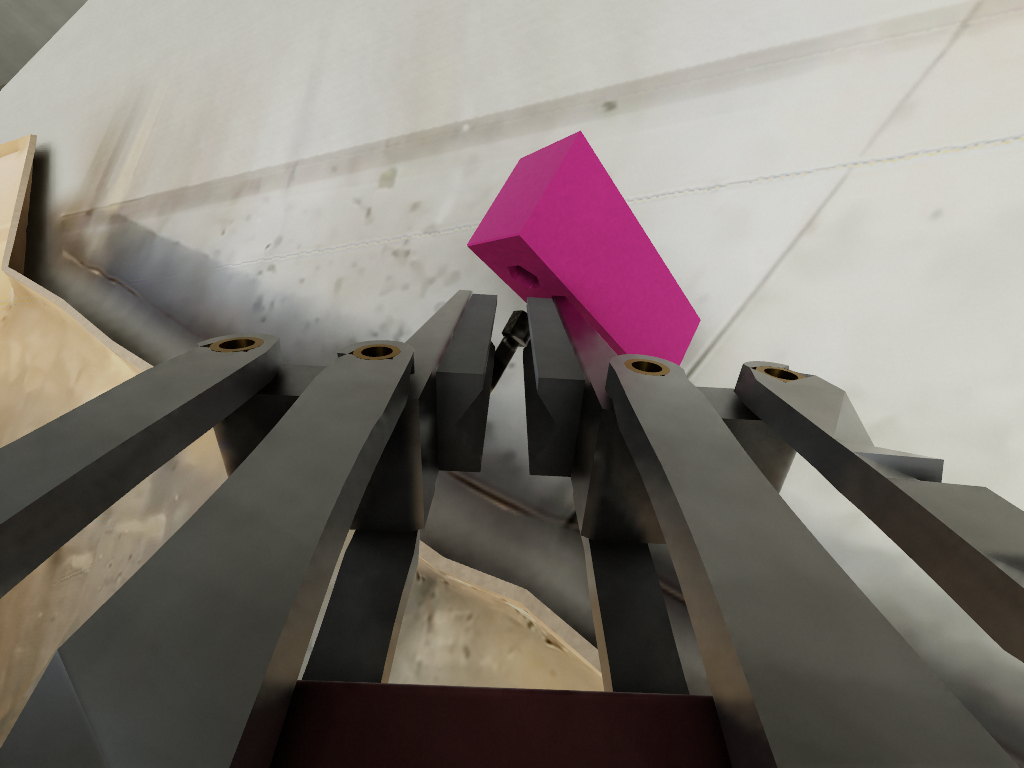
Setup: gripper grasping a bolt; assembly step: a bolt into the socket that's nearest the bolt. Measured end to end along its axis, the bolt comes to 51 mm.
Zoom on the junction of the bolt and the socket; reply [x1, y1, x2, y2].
[470, 250, 630, 410]
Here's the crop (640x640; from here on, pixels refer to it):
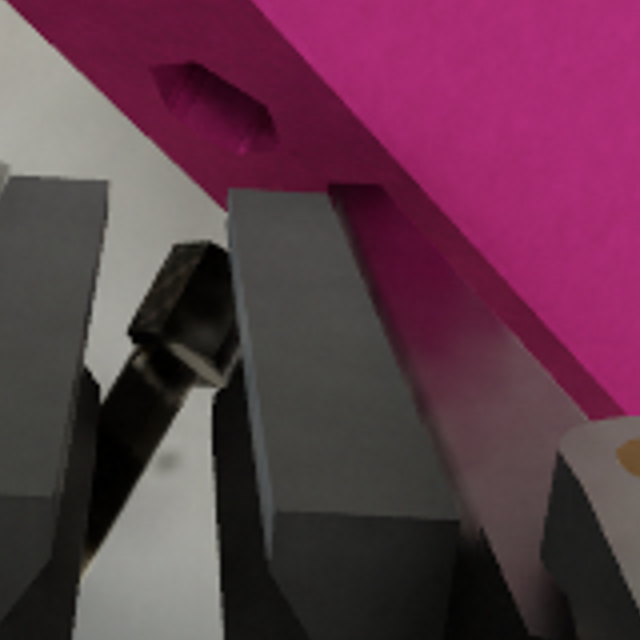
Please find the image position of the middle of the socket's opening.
(216, 109)
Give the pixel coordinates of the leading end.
(224, 270)
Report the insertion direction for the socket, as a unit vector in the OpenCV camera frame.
[0.47, -0.86, 0.18]
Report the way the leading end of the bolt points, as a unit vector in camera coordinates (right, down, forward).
[0.46, -0.86, 0.23]
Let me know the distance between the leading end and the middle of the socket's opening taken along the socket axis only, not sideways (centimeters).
1.22
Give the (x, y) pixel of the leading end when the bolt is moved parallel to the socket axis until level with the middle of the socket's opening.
(295, 144)
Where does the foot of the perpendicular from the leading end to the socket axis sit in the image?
(145, 233)
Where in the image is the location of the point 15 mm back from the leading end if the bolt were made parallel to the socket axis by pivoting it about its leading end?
(134, 431)
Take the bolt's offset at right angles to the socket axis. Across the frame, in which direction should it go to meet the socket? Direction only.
left
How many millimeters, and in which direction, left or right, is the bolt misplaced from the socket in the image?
6.9 mm, right
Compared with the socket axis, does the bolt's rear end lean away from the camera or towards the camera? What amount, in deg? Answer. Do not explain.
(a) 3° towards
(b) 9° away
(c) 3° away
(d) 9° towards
a
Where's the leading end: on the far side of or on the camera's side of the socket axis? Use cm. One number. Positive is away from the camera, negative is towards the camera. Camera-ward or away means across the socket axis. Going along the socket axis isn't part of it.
-0.19
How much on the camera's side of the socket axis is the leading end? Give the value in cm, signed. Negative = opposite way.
0.19
